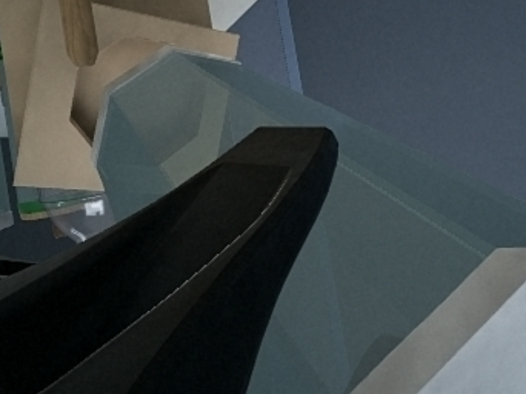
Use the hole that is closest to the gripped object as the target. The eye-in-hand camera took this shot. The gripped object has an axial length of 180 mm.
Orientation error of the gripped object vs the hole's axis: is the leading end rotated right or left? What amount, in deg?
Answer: left, 2°

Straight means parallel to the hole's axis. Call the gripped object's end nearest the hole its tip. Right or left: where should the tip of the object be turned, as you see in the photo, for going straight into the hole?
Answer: right

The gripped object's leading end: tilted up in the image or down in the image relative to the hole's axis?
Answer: up

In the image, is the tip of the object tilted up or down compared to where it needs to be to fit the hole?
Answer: up

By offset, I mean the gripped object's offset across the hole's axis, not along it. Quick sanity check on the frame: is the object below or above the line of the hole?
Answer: Below

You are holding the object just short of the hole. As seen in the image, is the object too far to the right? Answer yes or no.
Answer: Yes

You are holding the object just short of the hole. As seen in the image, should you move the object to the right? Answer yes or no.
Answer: No

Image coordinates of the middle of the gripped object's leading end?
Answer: (181, 131)

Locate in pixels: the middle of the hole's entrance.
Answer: (141, 102)

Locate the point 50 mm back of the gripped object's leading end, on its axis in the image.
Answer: (219, 171)

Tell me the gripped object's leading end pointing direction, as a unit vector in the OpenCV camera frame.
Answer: [-0.45, -0.25, 0.86]

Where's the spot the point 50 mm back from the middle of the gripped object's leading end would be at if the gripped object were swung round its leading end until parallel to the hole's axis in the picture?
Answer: (214, 155)

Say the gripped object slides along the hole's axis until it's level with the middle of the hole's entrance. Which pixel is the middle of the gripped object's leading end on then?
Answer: (149, 107)

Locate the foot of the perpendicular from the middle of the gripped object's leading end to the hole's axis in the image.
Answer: (171, 125)
